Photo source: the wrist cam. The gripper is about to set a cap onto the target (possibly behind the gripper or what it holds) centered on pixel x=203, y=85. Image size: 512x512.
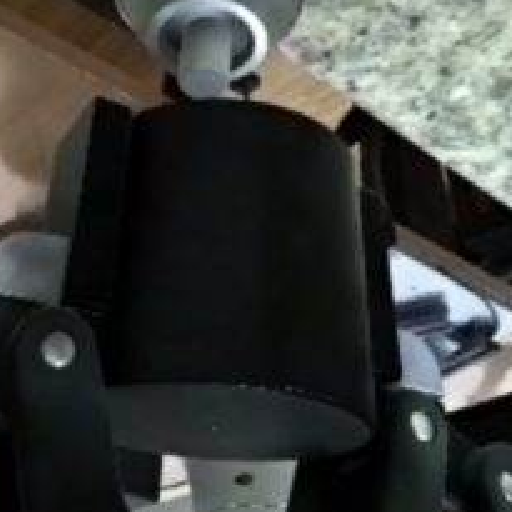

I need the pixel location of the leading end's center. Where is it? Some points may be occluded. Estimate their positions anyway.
(227, 171)
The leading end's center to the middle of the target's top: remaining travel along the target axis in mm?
25.9 mm
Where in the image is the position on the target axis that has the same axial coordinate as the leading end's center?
(196, 179)
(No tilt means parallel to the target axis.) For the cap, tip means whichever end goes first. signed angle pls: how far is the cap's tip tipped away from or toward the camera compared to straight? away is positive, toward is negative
-5°
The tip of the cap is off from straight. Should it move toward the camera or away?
away
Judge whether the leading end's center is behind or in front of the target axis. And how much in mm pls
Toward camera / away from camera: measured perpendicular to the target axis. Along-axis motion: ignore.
in front, 3.4 mm
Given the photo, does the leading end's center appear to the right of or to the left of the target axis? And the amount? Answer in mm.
right, 6.2 mm
